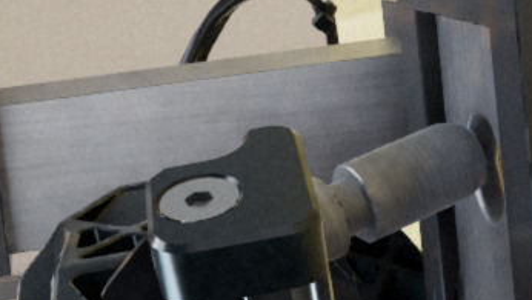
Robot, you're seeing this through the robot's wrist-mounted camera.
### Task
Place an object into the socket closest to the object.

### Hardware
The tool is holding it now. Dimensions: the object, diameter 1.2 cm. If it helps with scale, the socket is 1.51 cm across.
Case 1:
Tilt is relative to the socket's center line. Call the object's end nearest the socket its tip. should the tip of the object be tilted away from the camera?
no
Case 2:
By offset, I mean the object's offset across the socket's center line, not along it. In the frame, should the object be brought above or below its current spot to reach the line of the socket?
Below
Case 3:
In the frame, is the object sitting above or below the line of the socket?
Above
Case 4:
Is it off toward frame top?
Yes
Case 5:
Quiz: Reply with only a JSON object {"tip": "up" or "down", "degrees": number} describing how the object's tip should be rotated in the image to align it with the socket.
{"tip": "down", "degrees": 14}
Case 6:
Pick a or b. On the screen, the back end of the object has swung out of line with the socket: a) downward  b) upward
a
